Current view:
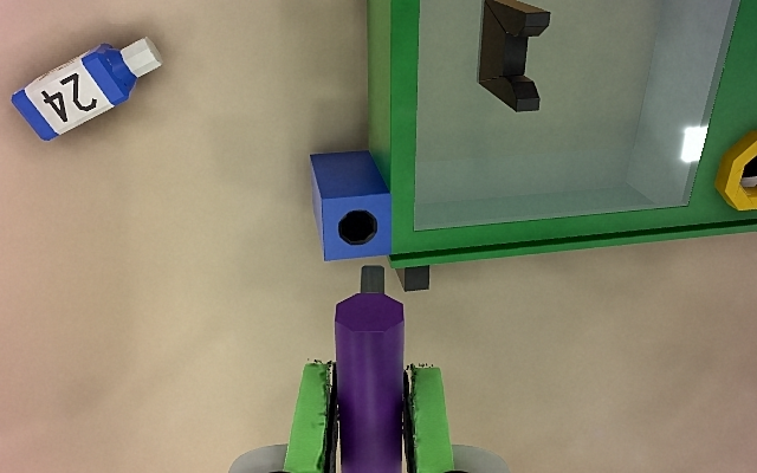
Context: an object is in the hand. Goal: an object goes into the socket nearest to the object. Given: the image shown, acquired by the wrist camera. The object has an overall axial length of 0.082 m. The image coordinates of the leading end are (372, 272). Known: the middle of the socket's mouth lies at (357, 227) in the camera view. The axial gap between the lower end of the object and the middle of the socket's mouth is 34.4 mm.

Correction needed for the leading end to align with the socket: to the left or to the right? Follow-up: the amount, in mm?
Right, 0.3 mm
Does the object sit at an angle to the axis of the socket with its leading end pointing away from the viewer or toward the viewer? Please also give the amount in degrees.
Away, 4 degrees
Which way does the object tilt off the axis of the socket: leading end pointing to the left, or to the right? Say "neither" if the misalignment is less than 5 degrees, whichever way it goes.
Right
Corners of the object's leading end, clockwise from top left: (362, 264), (382, 263), (382, 281), (362, 281)
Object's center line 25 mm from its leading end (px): (372, 313)
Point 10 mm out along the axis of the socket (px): (362, 239)
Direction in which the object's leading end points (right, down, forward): [0.00, -0.46, 0.89]
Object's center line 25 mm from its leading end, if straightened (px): (386, 313)
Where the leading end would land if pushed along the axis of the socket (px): (357, 228)
